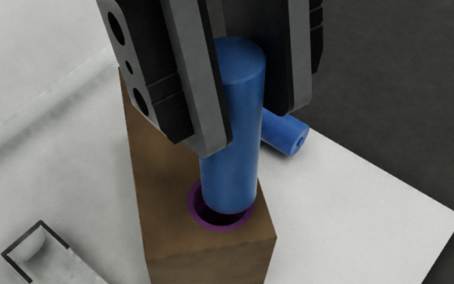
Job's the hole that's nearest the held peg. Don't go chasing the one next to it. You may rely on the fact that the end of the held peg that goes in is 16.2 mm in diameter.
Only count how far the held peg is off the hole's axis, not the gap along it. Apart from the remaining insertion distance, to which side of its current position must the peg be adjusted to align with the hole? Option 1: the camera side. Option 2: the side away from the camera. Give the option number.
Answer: 1

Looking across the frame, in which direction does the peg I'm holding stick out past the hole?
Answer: To the right.

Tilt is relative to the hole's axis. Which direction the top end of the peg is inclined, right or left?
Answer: It is inclined to the left.

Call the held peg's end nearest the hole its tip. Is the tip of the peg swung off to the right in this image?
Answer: Yes.

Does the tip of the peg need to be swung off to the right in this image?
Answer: No.

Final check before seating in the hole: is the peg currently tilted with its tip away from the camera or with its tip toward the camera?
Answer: It is tilted with its tip 4° toward the camera.

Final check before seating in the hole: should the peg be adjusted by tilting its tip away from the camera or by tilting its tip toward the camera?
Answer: It should be adjusted by tilting its tip 4° away from the camera.

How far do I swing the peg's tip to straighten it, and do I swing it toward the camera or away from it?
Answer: 4°, away from the camera
